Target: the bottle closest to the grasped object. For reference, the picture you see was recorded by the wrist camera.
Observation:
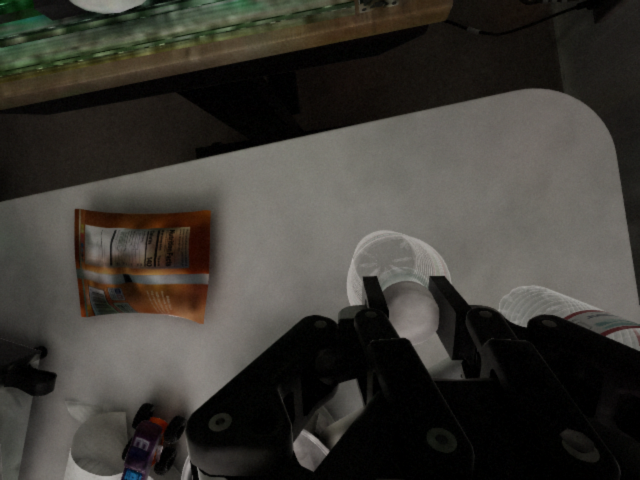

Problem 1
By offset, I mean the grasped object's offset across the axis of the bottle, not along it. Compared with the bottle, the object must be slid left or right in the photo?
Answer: Right
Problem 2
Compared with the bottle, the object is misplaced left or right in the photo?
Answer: Left
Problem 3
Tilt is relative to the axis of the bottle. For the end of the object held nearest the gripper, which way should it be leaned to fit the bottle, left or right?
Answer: left
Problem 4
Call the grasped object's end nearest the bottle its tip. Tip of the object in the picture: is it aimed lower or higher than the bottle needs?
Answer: higher
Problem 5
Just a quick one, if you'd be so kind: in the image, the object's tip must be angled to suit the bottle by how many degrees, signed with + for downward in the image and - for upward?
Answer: +14°
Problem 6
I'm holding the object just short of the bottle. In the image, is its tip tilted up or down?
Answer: Up
